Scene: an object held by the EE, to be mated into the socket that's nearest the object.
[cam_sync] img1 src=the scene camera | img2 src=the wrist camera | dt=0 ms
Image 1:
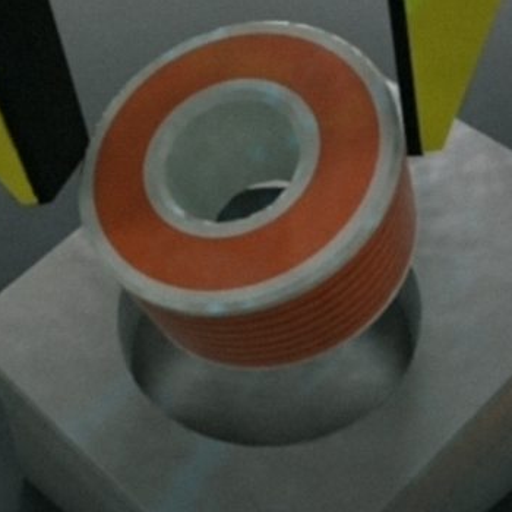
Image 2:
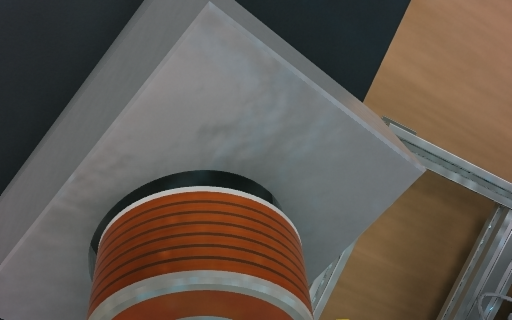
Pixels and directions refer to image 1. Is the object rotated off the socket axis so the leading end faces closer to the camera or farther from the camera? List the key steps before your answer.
Leading end at (269, 237)
20 mm back along its center line: (235, 169)
If it were straight, that would be at (264, 150)
The difference has a component of 13.0 px closer to the camera
At about 5.75 px/mm, that's 13.0 / 5.75 = 2.3 mm
Its back end leans asin(2.3 / 20) = 7° that way, so its leading end points farther from the camera
Answer: Farther
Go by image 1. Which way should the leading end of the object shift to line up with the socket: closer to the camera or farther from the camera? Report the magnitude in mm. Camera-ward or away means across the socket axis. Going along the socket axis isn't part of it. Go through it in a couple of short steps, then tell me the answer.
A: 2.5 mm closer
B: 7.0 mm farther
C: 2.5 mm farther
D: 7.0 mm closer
Image 1: leading end at (269, 237), socket at (265, 306)
Image 2: leading end at (201, 256), socket at (192, 254)
Let g be the gap along the axis, d the offset away from image 1's camera, and s the offset to the right in image 1
s ≈ 1.5 mm
In image 1 it looks 10.6 mm out along the axis: 0.52 g + 0.85 d - 0.01 s = 10.6
In image 2 it looks 1.0 mm out along the axis: 0.68 g - 0.73 d + 0.03 s = 1.0
Solving: g = 8.9 mm, d = 7.0 mm
Answer: D
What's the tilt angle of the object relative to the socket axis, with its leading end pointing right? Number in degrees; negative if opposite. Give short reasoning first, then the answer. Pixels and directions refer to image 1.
Leading end at (269, 237)
20 mm back along its center line: (235, 169)
If it were straight, that would be at (264, 150)
The difference has a component of 29.9 px left
At about 7.46 px/mm, that's 29.9 / 7.46 = 4.0 mm
Its back end leans asin(4.0 / 20) = 12° that way, so its leading end points right
Answer: 12
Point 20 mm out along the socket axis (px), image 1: (259, 232)
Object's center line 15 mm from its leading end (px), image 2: (201, 314)
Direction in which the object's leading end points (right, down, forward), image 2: [-0.07, -0.66, 0.75]
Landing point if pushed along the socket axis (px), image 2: (194, 230)
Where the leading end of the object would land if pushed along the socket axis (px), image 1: (272, 269)
